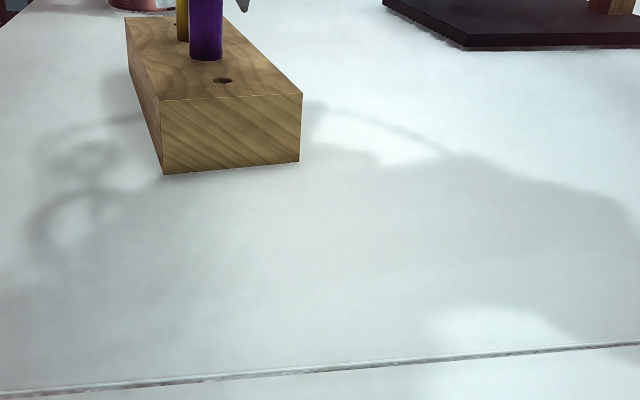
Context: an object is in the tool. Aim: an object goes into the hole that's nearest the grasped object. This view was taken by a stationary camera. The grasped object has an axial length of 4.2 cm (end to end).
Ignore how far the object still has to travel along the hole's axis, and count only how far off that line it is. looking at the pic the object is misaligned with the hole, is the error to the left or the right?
to the right

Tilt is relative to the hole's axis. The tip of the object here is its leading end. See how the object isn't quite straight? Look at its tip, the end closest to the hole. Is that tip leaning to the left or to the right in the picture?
Right

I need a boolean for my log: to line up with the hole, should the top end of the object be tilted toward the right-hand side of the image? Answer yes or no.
yes

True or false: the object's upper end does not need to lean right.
false
